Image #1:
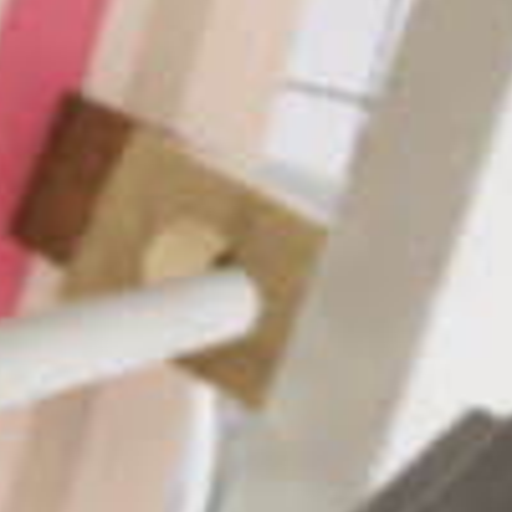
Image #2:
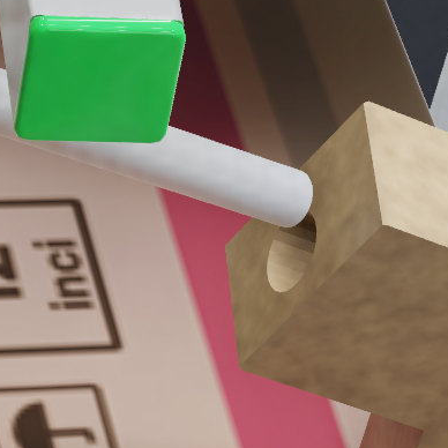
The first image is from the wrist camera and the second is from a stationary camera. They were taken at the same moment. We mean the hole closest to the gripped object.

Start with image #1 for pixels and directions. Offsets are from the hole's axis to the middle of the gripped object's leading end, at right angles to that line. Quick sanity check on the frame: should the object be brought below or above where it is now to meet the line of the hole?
Above

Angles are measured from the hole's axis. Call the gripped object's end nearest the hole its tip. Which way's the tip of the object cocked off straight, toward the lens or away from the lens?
Away

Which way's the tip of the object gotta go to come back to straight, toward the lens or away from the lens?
Toward

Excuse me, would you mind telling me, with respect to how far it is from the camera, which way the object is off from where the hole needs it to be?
Too near the camera

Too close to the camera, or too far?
Too close.

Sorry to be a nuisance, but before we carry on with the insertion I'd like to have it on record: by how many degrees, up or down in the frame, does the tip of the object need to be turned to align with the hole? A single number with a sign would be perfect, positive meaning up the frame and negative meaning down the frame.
-12°

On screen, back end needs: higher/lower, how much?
Higher, 12°

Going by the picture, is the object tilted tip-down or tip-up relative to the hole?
tip-up
